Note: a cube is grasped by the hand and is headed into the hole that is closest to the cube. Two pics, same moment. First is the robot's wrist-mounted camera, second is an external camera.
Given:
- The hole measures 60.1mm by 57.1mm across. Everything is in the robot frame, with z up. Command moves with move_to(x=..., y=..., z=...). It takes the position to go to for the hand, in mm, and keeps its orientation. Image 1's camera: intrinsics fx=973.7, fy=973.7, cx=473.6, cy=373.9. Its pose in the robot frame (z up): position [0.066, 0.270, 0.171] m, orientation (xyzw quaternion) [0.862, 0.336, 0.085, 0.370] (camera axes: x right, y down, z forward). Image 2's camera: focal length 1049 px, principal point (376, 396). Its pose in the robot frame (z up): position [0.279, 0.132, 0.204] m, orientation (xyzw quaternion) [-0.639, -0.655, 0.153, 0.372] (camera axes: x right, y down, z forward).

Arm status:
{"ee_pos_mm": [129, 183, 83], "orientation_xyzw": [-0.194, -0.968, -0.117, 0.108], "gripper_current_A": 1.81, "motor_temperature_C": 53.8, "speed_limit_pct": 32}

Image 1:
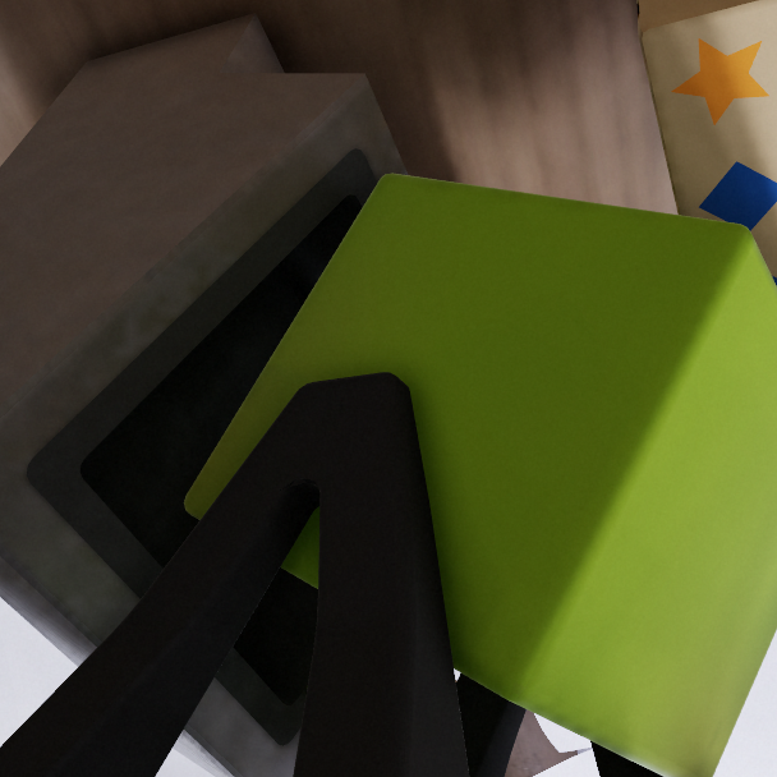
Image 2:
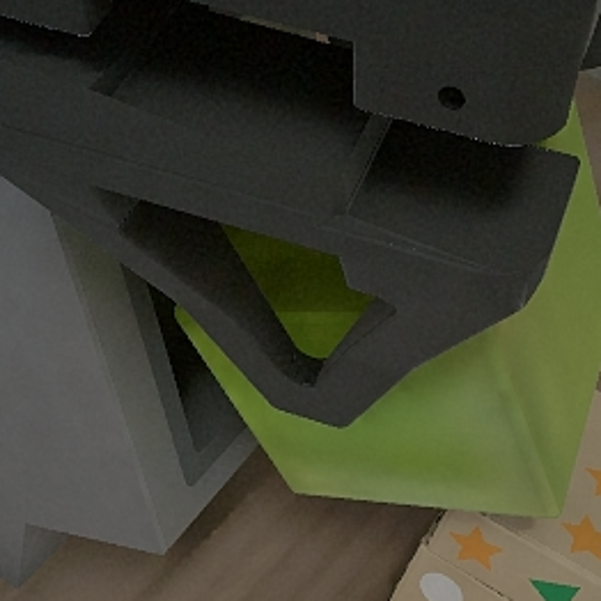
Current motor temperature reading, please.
53.8 C
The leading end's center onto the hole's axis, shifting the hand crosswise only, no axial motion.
move_to(x=126, y=179, z=92)
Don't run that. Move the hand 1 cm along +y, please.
move_to(x=129, y=193, z=83)
